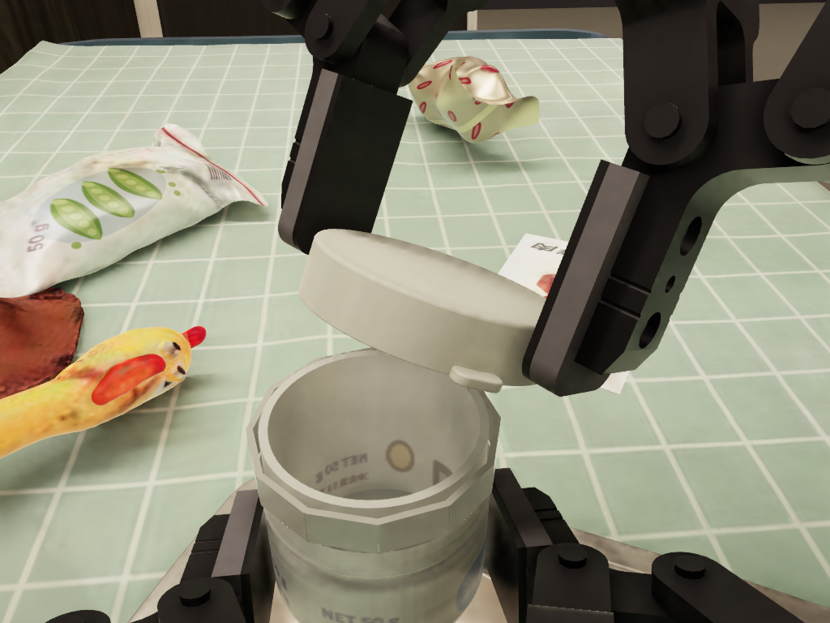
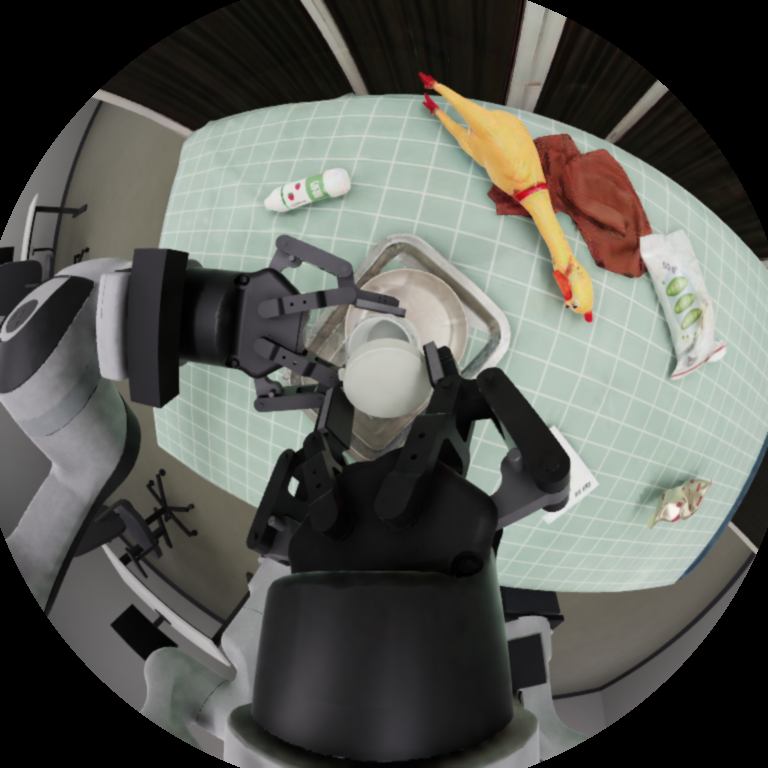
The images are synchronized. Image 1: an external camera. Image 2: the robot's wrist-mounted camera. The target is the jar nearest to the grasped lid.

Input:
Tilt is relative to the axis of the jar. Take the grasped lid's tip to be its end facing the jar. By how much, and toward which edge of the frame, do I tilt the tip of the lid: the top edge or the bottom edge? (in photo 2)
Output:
24° toward the bottom edge
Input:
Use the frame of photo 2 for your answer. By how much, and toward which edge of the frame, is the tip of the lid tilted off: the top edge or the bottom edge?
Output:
24° toward the top edge
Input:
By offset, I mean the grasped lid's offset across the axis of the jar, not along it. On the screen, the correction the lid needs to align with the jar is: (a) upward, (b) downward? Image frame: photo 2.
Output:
(a) upward
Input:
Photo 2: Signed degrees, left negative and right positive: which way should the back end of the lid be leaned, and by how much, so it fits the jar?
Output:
-12°
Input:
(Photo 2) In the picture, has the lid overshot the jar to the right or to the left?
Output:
It has overshot to the right.
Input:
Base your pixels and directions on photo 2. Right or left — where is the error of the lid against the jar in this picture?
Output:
Right
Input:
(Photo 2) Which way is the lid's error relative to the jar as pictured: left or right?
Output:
Right
